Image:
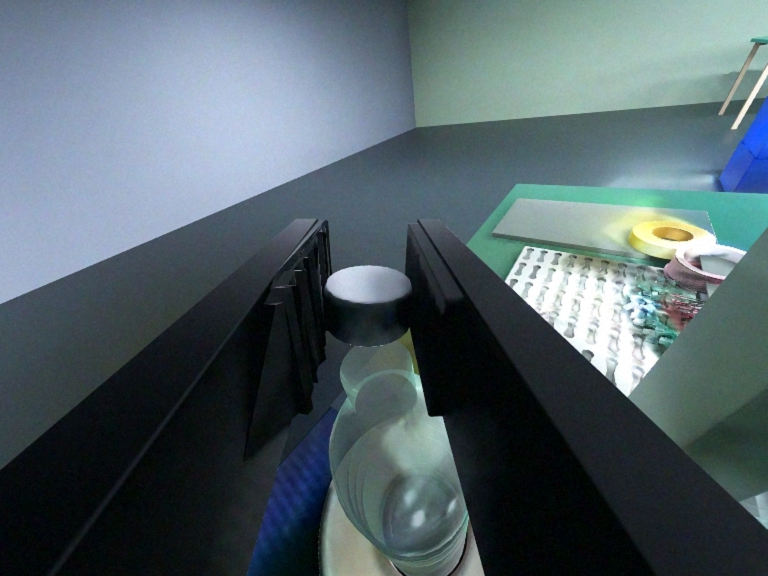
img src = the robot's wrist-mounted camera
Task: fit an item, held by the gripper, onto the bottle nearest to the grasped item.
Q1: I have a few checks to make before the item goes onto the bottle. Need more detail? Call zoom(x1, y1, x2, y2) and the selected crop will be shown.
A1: zoom(260, 220, 470, 430)
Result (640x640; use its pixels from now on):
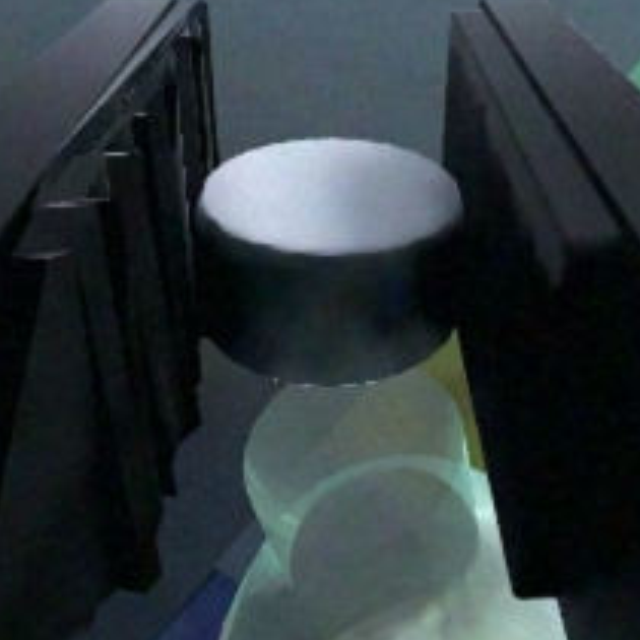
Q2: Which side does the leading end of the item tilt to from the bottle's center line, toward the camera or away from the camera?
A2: Toward
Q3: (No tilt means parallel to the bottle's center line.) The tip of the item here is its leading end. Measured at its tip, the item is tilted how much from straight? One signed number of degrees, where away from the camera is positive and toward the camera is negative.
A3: -9°
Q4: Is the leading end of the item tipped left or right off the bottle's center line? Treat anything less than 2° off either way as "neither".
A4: Left
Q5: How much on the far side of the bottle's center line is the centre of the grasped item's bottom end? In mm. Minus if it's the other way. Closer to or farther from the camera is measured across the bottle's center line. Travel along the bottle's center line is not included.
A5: 8.6
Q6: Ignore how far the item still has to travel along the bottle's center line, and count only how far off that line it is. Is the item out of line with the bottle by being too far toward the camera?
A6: No
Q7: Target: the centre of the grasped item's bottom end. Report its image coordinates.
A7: [331, 312]
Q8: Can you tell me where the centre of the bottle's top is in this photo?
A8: [352, 443]
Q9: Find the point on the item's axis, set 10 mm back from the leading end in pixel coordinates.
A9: [331, 223]
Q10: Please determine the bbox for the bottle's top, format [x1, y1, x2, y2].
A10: [243, 357, 464, 551]
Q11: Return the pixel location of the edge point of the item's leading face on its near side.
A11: [361, 392]
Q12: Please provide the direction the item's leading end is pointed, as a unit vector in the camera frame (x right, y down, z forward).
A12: [-0.02, 0.89, 0.45]
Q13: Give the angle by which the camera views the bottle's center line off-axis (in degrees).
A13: 37°
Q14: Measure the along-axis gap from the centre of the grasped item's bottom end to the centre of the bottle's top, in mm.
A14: 9.6 mm
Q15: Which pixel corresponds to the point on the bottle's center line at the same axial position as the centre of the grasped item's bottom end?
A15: [333, 381]
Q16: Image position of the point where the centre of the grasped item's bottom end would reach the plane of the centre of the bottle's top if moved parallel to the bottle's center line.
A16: [349, 374]
